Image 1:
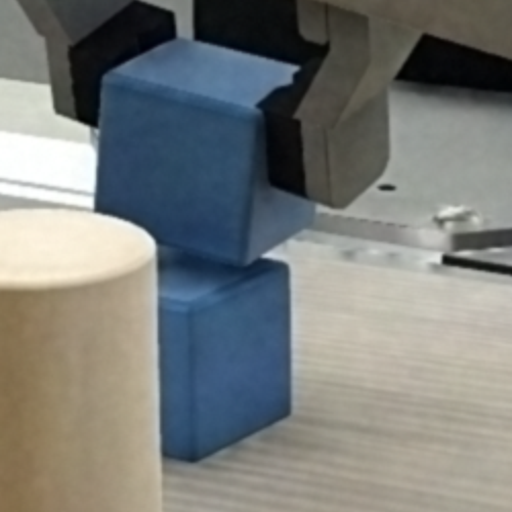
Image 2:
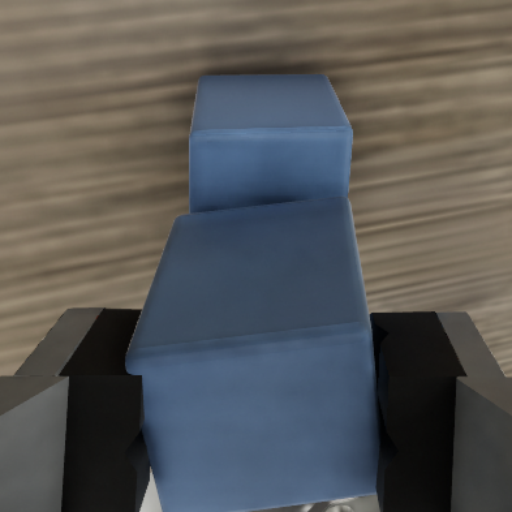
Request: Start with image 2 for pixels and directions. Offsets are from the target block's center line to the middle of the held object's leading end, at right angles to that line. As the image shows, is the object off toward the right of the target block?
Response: No
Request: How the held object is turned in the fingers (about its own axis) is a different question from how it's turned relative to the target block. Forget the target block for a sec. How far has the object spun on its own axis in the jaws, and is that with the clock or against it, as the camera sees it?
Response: 9.4 degrees against the clock
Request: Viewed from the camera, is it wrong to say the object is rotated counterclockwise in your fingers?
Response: No
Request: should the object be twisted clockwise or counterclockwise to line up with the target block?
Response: clockwise
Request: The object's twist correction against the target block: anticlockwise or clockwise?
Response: The twist correction is clockwise.
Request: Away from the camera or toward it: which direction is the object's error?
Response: Away from the camera.
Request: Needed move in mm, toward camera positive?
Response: 9 mm
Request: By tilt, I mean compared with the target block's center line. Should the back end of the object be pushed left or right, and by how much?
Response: Right, 7.2°
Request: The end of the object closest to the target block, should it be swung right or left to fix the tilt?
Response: It should be swung left.
